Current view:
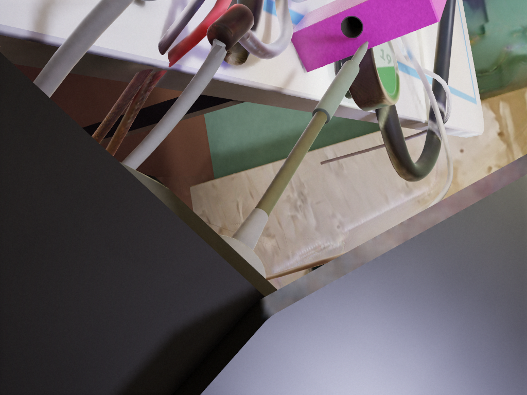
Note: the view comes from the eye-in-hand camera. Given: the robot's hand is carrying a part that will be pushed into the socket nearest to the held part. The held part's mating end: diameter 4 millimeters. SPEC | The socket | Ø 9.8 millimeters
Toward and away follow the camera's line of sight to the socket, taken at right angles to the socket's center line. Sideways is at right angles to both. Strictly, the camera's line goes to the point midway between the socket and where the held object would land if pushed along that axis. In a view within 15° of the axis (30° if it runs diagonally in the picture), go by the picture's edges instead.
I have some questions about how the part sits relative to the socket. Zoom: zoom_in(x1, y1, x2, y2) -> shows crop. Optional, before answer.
zoom_in(320, 0, 430, 110)
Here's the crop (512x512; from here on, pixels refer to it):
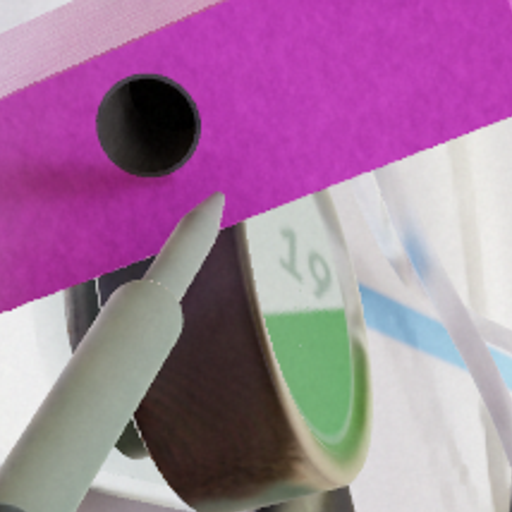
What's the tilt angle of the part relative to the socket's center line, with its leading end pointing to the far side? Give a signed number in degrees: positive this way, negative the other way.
-3
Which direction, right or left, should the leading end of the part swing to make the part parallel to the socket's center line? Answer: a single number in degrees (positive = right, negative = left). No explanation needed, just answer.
-1
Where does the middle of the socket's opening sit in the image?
[148, 125]
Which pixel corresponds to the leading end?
[218, 197]
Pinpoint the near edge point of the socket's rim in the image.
[171, 85]
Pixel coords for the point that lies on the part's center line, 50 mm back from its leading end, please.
[72, 432]
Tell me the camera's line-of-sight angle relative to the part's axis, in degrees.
27°
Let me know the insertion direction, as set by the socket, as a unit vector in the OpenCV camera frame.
[0.34, -0.58, 0.74]
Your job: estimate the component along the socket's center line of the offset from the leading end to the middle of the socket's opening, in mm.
6.3 mm
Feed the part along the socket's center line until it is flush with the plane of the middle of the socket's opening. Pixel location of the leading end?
[231, 174]
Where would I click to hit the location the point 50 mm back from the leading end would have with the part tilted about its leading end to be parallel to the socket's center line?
[98, 414]
